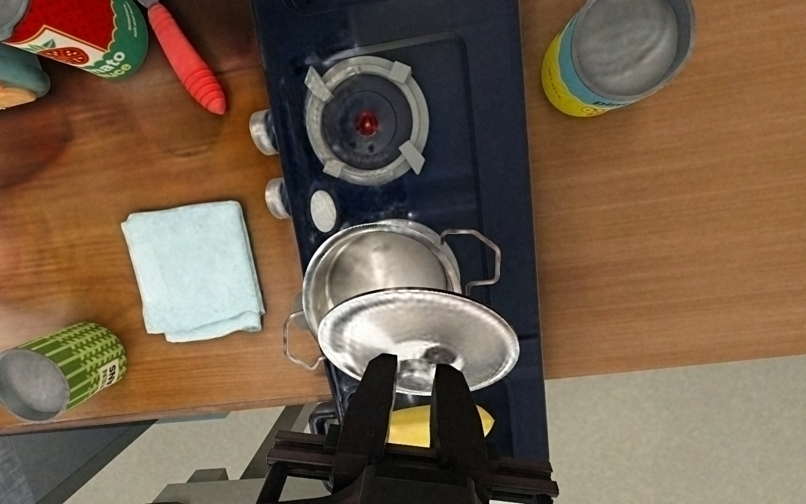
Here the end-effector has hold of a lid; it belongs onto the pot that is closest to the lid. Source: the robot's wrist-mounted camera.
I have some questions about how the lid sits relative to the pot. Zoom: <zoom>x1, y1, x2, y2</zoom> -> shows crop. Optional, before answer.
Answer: <zoom>240, 40, 670, 470</zoom>
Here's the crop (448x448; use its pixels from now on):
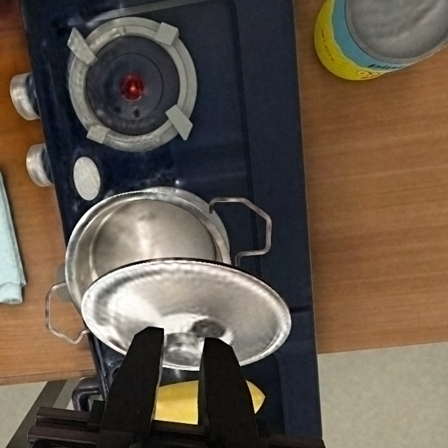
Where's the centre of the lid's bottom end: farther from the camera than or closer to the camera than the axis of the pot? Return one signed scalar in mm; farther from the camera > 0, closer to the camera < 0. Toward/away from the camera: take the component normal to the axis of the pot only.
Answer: 7
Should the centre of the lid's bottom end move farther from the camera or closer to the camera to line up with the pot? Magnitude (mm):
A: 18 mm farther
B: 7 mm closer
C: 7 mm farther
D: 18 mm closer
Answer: B
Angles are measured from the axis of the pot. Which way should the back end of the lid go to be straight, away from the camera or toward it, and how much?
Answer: Toward the camera, 33 degrees.
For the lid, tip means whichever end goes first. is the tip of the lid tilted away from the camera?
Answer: no
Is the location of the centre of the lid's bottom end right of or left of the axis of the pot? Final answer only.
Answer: right
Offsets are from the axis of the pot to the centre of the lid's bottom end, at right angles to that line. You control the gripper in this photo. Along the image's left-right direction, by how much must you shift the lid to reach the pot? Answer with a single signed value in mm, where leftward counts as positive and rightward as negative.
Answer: +24 mm
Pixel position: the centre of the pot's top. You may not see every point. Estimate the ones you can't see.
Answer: [145, 276]
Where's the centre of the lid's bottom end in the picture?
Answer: [184, 322]
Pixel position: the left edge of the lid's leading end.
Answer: [81, 306]
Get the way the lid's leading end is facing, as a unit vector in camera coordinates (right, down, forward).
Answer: [0.09, -0.70, 0.71]
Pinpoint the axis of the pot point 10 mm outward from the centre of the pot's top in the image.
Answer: [143, 282]
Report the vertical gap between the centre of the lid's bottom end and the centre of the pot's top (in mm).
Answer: 29
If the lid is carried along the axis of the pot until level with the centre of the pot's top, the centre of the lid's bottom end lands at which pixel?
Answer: [186, 296]
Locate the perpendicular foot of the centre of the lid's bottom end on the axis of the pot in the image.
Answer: [136, 298]
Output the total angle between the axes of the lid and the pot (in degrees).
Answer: 33
